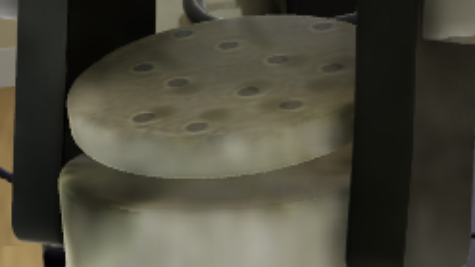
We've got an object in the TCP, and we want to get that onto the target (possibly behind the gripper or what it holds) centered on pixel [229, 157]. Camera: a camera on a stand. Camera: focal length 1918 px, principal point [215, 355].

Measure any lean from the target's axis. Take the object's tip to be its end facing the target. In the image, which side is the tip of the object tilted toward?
Right
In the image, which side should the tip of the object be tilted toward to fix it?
Left
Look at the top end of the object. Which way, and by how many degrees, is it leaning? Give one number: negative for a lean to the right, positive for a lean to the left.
+4°
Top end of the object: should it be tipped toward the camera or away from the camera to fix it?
away
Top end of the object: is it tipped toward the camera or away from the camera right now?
toward
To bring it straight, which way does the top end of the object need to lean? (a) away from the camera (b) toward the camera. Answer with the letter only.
a
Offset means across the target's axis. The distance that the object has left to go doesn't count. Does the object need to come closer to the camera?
Yes.
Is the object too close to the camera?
No.
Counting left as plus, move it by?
1 mm
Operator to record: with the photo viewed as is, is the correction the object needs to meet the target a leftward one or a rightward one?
Leftward
